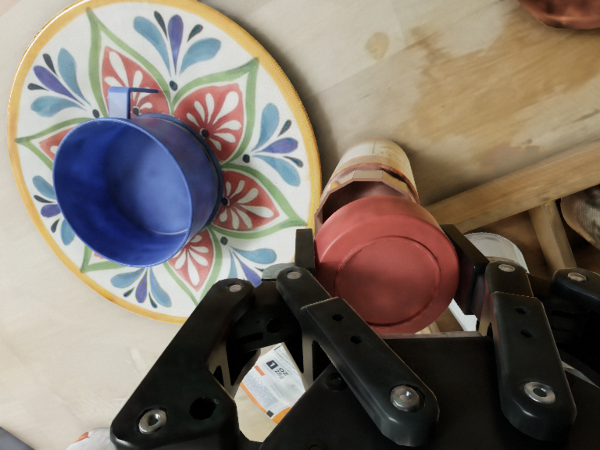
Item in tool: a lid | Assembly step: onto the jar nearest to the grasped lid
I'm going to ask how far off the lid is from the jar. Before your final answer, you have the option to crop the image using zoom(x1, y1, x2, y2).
zoom(270, 110, 510, 350)
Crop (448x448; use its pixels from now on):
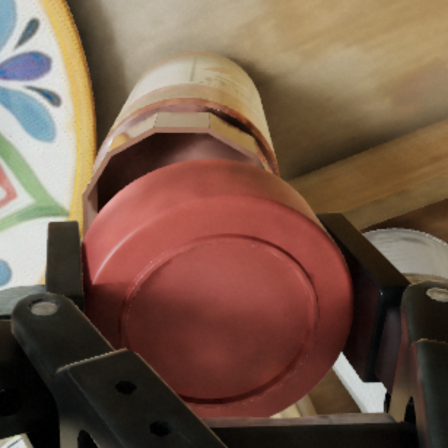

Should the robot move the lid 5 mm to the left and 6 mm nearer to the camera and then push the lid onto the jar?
Not yet. Tilt the lid's back end 11° to the left and 2° nearer to the camera, pivoting on its leading end. Then make that move, and push it straight on.

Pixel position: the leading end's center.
[199, 277]

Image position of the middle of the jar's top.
[179, 222]

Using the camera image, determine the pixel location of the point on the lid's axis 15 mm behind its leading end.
[213, 311]

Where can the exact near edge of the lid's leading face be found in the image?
[208, 158]

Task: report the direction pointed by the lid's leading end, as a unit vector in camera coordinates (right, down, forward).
[0.00, -0.39, 0.92]

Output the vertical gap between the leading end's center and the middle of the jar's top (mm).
18

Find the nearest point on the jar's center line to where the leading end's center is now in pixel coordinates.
[176, 251]

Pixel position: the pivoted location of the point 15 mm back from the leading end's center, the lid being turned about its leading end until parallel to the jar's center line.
[199, 308]

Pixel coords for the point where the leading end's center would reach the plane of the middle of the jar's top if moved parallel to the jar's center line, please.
[200, 245]
